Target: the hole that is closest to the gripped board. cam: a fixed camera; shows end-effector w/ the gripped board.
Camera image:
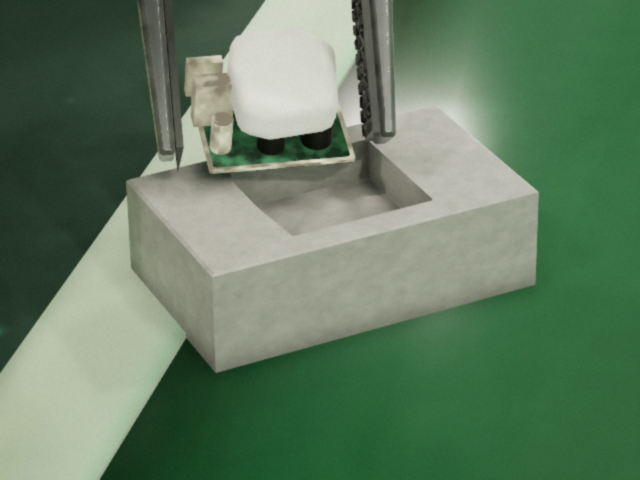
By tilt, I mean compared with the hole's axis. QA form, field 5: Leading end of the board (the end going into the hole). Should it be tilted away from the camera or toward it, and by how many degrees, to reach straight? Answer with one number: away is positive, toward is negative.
-15.9°

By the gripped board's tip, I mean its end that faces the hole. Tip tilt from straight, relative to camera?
15.9° away from the camera.

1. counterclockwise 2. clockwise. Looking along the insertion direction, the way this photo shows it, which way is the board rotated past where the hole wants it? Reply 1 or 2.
2

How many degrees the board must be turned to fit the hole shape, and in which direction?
14.0° counterclockwise

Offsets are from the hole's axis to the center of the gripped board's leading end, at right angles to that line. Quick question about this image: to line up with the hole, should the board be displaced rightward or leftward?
It should be displaced rightward.

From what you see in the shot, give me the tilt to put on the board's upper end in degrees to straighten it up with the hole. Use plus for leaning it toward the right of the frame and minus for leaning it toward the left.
-5.2°

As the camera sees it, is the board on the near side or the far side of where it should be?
the far side

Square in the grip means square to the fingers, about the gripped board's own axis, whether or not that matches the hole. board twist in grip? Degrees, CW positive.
-5.6°

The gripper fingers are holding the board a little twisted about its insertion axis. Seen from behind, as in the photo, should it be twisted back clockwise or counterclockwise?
Clockwise
